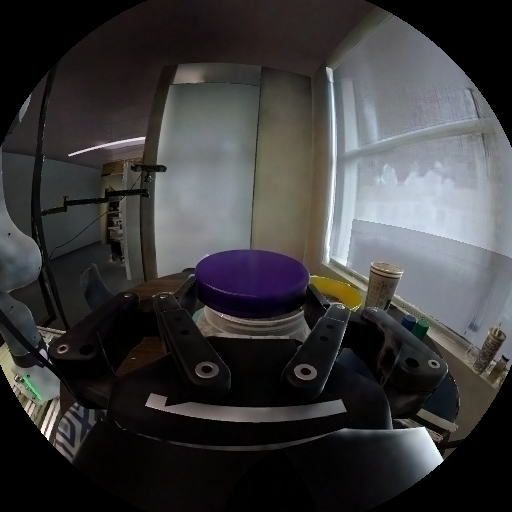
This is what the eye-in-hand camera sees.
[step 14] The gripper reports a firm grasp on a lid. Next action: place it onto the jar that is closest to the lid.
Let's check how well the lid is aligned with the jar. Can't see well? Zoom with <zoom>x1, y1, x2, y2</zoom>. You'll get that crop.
<zoom>150, 180, 400, 430</zoom>
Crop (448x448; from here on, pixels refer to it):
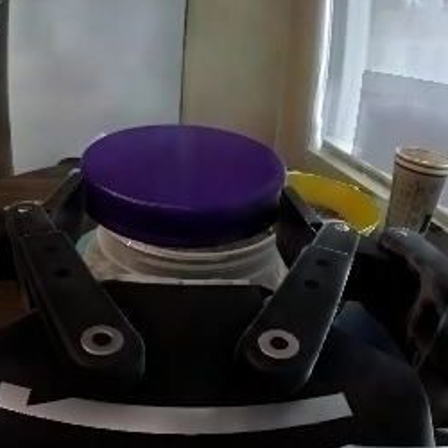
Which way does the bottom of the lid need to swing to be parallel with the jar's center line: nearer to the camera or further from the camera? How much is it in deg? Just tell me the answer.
nearer, 6 deg
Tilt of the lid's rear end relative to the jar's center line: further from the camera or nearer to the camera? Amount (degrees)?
nearer, 6 deg
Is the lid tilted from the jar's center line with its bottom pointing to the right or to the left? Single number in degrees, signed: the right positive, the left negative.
0
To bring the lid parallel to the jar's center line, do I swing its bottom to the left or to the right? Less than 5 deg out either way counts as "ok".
ok
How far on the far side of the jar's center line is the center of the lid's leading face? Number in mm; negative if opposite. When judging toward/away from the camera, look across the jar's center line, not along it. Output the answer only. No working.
+0.9
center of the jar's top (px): [193, 201]
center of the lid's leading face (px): [182, 184]
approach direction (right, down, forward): [-0.06, 0.97, 0.24]
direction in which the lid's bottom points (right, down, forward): [-0.06, 0.94, 0.33]
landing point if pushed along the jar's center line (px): [181, 200]
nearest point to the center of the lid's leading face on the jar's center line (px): [195, 186]
